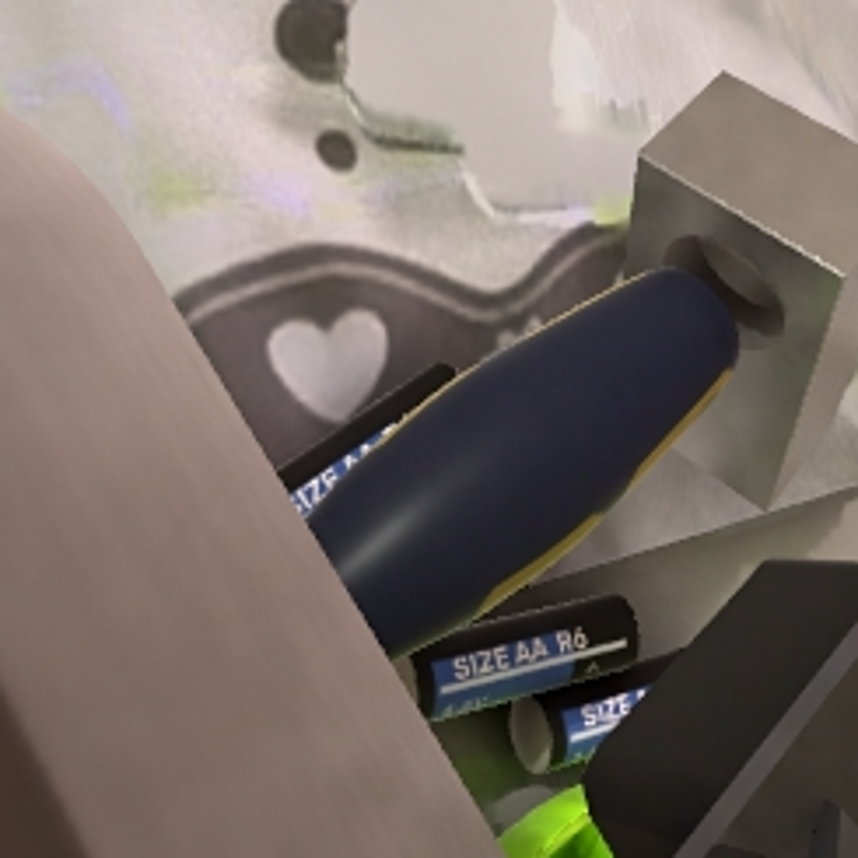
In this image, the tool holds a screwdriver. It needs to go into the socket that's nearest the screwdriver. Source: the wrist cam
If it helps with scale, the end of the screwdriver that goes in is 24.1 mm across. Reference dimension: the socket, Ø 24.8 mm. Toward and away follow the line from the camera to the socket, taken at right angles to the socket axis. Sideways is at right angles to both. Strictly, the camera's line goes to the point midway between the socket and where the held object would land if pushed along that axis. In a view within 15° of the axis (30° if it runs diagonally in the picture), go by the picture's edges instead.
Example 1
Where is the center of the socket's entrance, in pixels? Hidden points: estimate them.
x=722, y=293
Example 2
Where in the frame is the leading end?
x=699, y=315
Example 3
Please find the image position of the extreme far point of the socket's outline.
x=696, y=322
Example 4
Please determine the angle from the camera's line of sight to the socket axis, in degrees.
56°
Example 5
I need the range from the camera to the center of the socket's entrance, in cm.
22.3 cm
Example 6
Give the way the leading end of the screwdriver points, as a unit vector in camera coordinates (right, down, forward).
[0.70, -0.43, 0.57]
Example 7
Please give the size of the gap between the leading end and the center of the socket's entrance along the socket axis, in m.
0.0095 m
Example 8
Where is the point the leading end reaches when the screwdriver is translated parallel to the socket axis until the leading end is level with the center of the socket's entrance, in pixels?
x=730, y=280
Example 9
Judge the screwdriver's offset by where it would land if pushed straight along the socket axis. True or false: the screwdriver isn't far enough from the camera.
True
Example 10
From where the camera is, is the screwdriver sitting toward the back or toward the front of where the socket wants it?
front
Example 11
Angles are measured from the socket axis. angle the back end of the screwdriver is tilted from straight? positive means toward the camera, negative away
+2°
